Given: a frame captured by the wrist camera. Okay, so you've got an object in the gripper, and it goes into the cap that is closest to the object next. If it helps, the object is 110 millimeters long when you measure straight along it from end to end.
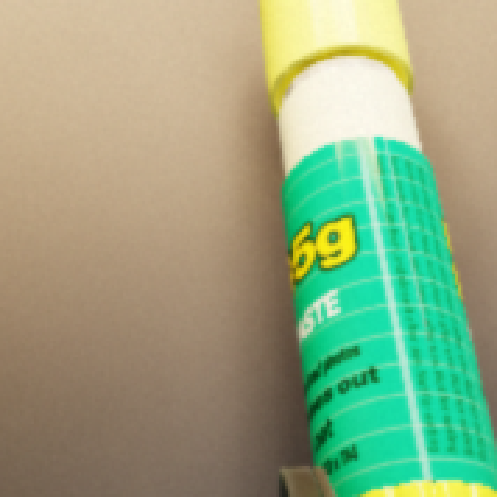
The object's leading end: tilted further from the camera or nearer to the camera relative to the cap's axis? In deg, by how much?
further, 5°

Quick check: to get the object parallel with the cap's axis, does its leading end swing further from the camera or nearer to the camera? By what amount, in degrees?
nearer, 5°
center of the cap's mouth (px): x=341, y=94
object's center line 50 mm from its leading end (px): x=375, y=295
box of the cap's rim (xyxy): [275, 50, 408, 135]
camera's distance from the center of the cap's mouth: 23.3 cm
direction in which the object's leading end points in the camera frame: [-0.04, -0.82, 0.57]
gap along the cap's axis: 1.5 mm
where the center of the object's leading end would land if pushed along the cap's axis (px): x=340, y=93
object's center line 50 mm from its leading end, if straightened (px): x=374, y=309
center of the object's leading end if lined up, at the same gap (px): x=342, y=100
